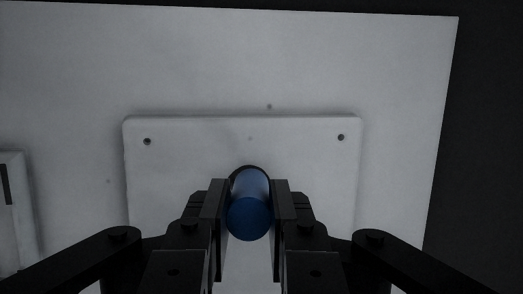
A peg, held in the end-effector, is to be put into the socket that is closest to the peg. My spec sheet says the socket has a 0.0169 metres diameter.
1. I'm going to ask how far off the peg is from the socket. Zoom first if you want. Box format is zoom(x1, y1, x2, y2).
zoom(180, 120, 340, 280)
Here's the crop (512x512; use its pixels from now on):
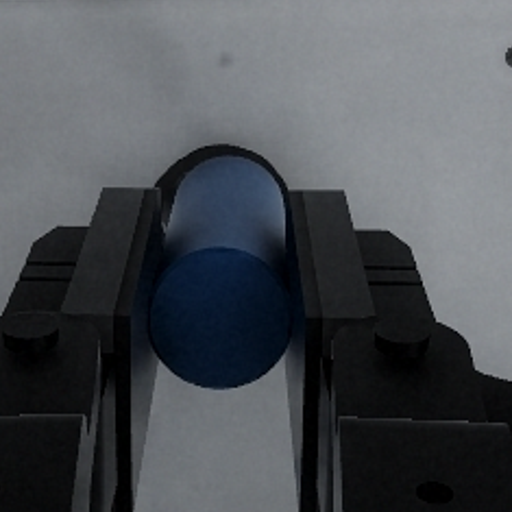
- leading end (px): x=229, y=208
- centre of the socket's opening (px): x=218, y=214
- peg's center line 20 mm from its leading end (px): x=225, y=246
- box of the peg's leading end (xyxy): [174, 155, 283, 261]
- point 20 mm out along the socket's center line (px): x=240, y=270
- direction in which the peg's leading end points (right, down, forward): [0.00, -0.15, 0.99]
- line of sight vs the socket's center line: 24°
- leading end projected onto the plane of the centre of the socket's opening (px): x=223, y=195
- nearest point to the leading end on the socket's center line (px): x=224, y=228
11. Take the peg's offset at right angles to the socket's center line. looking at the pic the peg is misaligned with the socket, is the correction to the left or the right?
to the left
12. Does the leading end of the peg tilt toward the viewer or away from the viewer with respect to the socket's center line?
away
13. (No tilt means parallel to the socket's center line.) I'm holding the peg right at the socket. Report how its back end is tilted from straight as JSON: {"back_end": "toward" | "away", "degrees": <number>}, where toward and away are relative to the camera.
{"back_end": "toward", "degrees": 11}
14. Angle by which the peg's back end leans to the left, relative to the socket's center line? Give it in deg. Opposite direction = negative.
+6
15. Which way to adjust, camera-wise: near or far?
Far.
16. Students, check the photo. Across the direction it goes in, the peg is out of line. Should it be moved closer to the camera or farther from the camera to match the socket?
Farther
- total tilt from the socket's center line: 13°
